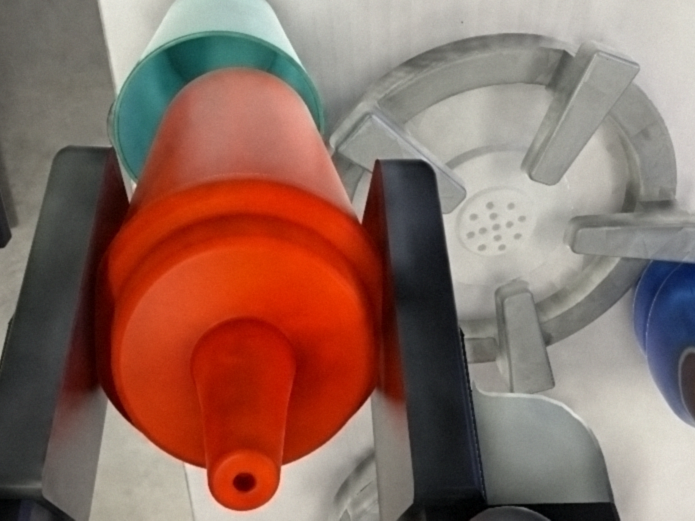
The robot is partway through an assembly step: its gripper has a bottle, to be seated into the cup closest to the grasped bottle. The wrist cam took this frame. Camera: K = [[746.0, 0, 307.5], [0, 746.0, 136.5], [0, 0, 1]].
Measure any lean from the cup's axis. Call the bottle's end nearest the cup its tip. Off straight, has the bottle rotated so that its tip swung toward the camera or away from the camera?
Away from the camera
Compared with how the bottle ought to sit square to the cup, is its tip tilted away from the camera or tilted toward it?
Away from the camera
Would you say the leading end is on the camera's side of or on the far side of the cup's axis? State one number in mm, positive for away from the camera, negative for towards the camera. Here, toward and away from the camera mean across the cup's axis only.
-0.5
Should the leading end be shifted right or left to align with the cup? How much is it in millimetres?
4.1 mm left
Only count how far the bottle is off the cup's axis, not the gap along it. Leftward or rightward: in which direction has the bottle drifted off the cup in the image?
Rightward
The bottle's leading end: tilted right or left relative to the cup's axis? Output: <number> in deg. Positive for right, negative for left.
0
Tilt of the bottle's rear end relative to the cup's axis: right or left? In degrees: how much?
0°
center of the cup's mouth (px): (220, 131)
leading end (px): (238, 143)
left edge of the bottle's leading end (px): (158, 144)
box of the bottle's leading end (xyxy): [158, 66, 315, 217]
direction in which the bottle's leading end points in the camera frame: [-0.10, -0.24, 0.97]
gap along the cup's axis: 7.2 mm
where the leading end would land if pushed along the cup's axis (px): (237, 129)
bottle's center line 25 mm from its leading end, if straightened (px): (239, 201)
